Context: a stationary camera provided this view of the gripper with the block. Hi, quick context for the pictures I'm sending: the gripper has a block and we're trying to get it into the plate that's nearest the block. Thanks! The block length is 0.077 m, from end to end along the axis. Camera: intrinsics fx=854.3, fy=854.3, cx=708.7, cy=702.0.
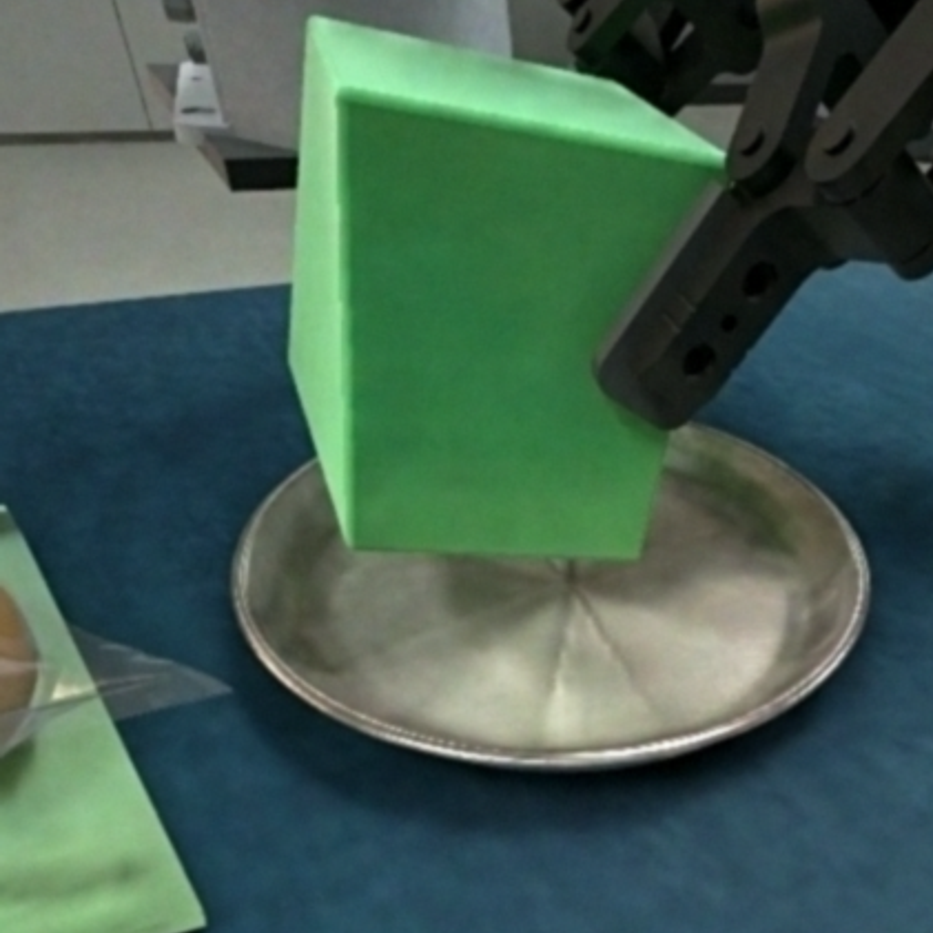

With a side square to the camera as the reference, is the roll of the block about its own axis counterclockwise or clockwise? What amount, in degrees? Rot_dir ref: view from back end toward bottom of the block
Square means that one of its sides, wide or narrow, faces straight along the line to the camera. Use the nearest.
counterclockwise, 20°
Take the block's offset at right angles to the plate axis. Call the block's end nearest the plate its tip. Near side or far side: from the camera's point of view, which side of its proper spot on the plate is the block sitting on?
Far side
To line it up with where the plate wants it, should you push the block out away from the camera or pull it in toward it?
Pull in
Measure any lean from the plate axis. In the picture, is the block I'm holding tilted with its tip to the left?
Yes
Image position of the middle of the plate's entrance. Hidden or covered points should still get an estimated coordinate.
(567, 537)
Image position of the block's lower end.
(460, 461)
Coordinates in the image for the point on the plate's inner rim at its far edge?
(549, 403)
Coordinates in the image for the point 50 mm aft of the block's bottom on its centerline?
(506, 226)
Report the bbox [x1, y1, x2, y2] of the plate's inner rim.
[249, 404, 850, 751]
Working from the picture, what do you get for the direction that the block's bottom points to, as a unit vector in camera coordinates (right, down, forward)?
[-0.35, 0.70, 0.62]
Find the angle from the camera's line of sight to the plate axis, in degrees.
56°
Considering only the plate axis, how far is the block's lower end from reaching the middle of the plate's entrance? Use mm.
12 mm
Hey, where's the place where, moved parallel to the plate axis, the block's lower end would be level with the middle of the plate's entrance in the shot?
(465, 509)
